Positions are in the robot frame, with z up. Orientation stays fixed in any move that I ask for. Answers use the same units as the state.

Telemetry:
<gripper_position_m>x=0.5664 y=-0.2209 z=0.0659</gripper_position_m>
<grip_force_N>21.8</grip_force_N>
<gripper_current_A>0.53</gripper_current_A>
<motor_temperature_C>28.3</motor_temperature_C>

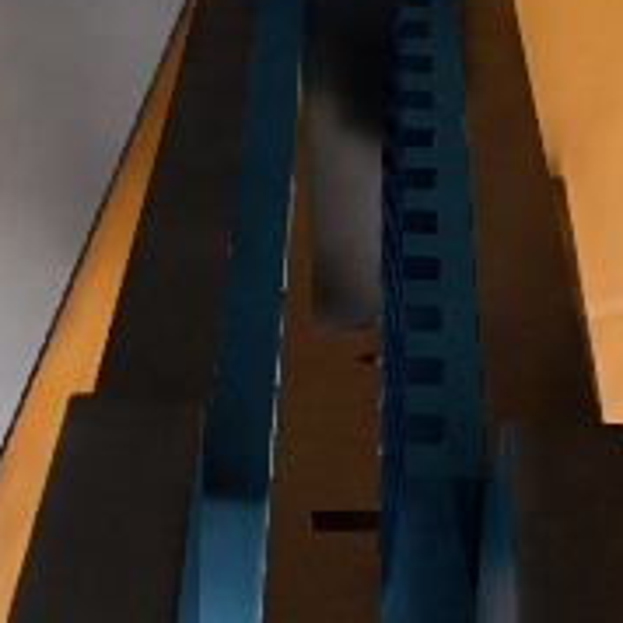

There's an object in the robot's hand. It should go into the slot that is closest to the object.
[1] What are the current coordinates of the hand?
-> x=0.5664 y=-0.2209 z=0.0659
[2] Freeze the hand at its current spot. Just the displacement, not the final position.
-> x=0.0000 y=0.0000 z=0.0000
